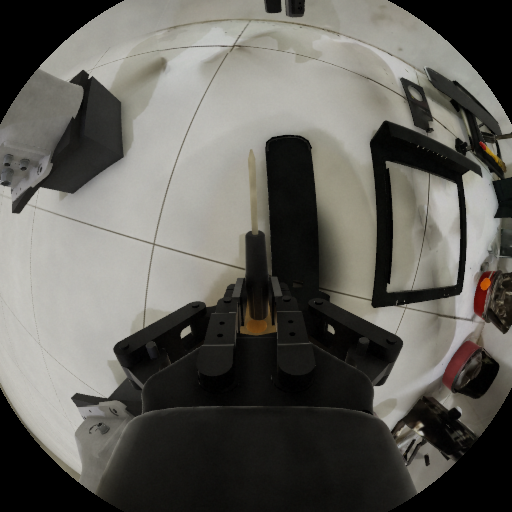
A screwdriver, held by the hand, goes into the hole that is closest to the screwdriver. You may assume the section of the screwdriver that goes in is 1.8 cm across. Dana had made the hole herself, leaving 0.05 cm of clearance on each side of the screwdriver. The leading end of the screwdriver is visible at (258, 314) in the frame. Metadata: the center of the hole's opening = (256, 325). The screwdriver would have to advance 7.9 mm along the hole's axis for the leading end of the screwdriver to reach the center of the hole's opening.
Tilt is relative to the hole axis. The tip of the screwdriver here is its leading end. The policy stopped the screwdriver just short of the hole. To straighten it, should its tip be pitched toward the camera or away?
Its tip should be pitched toward the camera.

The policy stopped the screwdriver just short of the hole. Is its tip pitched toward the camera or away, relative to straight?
Its tip is pitched away from the camera.

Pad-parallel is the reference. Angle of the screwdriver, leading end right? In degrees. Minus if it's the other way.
0

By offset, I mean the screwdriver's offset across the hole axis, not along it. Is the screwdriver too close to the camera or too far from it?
Too far

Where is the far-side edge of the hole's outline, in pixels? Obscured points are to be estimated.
(256, 318)

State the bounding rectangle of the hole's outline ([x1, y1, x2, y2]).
[246, 318, 266, 333]

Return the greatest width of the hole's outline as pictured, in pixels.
21

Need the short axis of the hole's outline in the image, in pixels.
15

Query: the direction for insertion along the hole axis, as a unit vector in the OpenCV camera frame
[0.04, 0.90, 0.44]

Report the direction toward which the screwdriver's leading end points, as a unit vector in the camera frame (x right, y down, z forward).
[0.04, 0.83, 0.55]

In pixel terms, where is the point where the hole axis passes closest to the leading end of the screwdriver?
(256, 319)

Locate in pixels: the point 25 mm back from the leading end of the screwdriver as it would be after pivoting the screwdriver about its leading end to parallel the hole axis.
(257, 292)

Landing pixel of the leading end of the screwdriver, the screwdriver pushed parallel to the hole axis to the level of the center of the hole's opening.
(258, 320)
